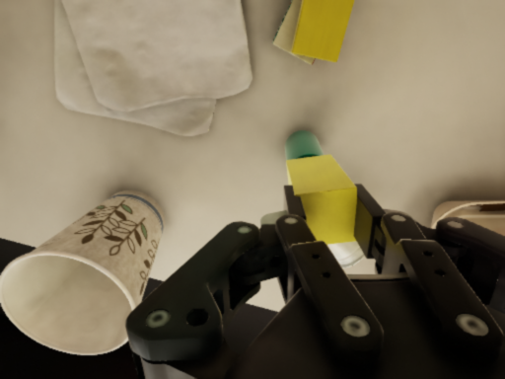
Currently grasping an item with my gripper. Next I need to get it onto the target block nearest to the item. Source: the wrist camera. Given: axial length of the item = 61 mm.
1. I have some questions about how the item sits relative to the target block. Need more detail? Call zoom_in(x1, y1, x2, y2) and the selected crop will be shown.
zoom_in(250, 130, 370, 250)
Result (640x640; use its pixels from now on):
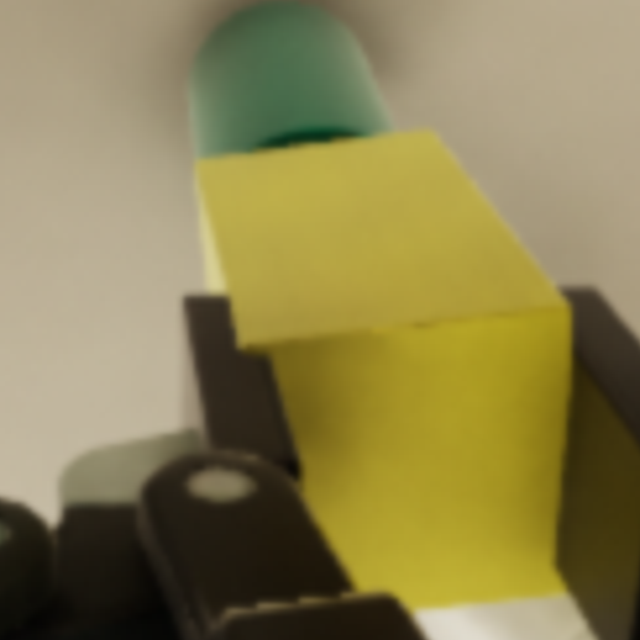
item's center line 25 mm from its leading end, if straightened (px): (347, 346)
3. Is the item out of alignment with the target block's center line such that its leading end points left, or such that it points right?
left
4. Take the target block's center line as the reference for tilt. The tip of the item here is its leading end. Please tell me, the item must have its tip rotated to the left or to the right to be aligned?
To the right.
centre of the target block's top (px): (316, 236)
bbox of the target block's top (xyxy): [204, 130, 430, 337]
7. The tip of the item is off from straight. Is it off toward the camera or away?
away
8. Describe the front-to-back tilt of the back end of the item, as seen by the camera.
Leaning toward the camera
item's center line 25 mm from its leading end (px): (353, 330)
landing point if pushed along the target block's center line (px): (319, 247)
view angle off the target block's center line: 24°
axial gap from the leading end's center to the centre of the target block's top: 3 mm
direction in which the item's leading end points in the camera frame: [0.03, -0.36, 0.93]
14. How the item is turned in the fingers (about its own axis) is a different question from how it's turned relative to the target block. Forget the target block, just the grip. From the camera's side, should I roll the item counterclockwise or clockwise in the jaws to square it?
clockwise
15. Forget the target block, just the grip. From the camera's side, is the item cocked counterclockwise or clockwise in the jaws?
counterclockwise
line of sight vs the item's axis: 21°
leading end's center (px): (322, 256)
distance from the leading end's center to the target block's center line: 2 mm
